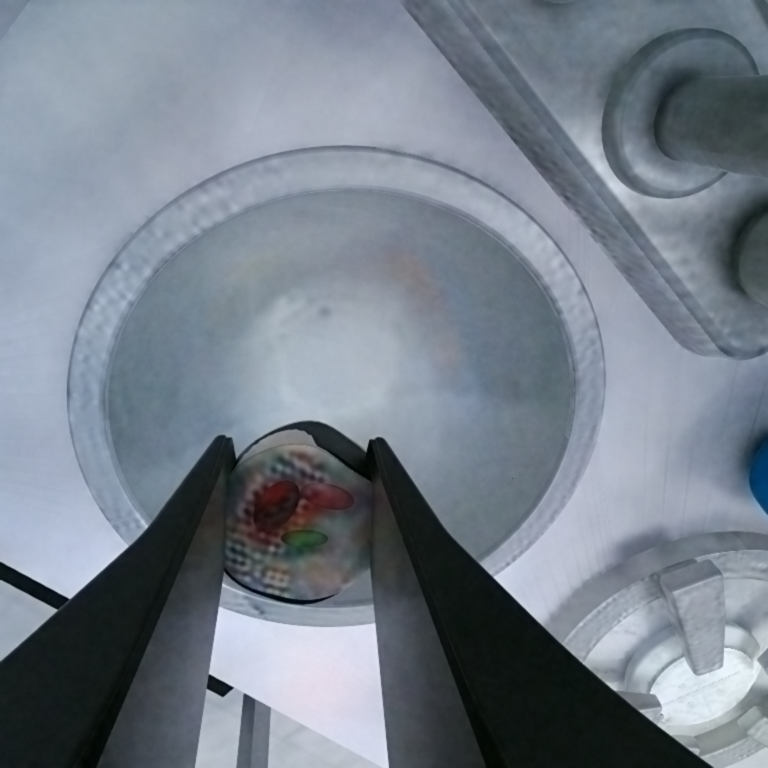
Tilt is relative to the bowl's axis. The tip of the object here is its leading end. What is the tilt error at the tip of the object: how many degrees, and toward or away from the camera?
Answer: 7° away from the camera
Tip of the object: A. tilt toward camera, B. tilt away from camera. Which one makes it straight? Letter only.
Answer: A
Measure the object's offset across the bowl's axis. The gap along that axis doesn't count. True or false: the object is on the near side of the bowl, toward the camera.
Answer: True
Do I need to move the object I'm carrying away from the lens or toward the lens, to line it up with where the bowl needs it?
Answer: I need to move it away from the lens.
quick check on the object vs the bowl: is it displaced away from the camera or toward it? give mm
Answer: toward the camera, 13.5 mm
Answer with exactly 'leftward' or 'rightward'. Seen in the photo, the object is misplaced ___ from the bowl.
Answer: leftward
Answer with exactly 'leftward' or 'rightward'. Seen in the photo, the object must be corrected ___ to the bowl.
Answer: rightward
